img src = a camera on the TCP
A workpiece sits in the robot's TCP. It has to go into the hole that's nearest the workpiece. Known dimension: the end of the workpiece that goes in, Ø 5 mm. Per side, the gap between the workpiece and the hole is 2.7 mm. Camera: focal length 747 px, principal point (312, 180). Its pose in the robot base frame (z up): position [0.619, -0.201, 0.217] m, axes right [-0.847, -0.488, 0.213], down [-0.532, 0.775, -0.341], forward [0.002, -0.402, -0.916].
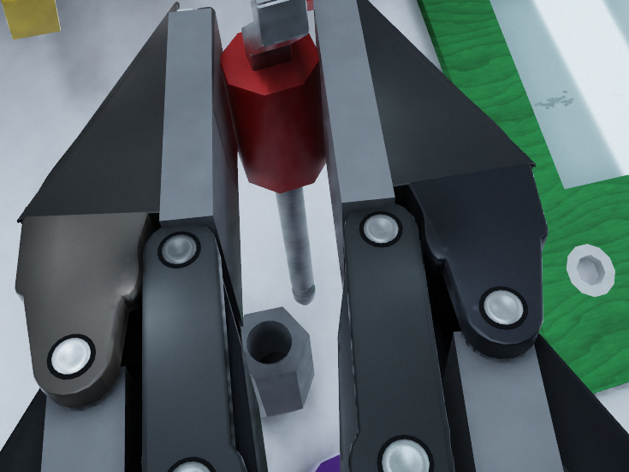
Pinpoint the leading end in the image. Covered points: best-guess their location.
(305, 301)
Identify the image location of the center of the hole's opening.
(269, 341)
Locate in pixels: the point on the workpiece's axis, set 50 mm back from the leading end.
(284, 158)
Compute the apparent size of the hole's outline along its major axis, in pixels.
46 px
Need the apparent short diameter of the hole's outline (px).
43 px
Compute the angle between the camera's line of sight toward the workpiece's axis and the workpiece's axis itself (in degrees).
29°
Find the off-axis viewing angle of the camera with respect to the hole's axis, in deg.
22°
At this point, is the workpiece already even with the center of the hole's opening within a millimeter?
No
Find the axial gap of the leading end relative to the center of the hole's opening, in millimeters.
11.0 mm
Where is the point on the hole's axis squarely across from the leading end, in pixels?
(264, 323)
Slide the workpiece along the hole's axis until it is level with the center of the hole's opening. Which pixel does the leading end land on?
(308, 321)
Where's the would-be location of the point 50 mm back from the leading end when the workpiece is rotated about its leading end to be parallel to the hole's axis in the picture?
(288, 174)
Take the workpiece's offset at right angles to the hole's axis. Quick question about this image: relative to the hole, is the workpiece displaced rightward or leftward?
It's displaced rightward.
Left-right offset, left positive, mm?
-9.7 mm
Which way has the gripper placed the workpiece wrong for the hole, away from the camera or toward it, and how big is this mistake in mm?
Away from the camera, 3.1 mm.
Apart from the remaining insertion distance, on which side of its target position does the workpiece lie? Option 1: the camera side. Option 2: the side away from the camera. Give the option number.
2
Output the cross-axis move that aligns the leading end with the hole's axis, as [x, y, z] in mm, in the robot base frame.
[5.2, 8.6, -1.2]
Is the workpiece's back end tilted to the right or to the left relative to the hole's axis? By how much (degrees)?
0°
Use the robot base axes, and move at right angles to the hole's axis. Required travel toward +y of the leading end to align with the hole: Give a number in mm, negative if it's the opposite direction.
8.6
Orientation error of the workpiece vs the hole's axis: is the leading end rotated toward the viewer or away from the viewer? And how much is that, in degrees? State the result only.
Toward, 4°
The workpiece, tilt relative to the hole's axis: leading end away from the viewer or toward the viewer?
Toward
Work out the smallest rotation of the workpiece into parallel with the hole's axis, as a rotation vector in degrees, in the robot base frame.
[-3, -3, 1]
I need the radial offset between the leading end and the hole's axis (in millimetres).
10.2 mm
